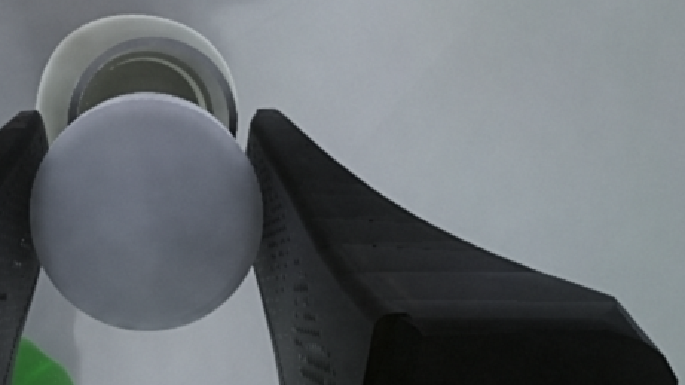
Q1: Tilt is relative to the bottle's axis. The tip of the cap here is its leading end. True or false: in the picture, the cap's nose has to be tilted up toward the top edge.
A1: False

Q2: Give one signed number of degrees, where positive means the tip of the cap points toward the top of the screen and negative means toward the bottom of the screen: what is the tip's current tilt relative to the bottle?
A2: 2.6

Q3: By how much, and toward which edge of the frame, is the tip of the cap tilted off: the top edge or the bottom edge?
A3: 2.6° toward the top edge

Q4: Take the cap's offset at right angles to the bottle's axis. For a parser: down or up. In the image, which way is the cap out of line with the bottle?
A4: down

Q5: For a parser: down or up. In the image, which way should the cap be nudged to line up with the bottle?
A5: up

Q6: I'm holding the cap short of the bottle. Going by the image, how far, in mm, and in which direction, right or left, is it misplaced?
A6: 1.6 mm, left

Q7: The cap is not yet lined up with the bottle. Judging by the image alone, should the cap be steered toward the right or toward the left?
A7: Toward the right

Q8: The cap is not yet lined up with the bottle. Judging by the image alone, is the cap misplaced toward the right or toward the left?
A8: Toward the left

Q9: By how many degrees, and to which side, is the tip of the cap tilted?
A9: 6.3° to the right
